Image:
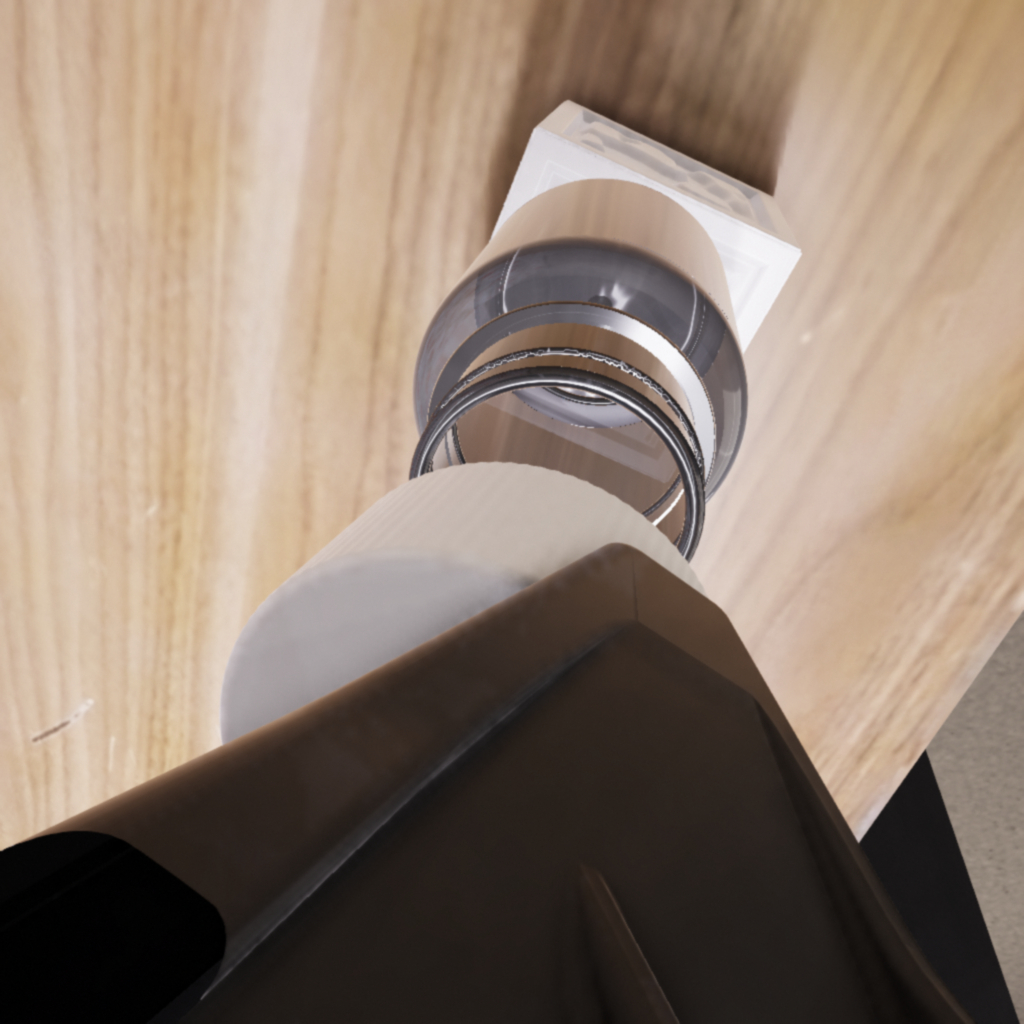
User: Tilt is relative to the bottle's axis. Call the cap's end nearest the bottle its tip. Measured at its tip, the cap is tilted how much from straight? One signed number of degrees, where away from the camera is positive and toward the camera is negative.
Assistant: +6°
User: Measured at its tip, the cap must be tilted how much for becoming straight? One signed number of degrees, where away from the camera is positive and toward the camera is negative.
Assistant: -6°
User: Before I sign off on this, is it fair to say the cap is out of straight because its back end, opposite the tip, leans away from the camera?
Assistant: No
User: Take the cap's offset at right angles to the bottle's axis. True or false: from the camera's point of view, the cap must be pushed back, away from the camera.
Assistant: False
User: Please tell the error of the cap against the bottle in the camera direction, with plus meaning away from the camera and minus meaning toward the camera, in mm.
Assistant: +2.5 mm
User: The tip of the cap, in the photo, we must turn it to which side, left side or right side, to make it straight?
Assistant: left
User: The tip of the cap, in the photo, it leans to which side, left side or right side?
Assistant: right
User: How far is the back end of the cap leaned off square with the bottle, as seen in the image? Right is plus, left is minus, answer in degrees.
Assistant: -9°
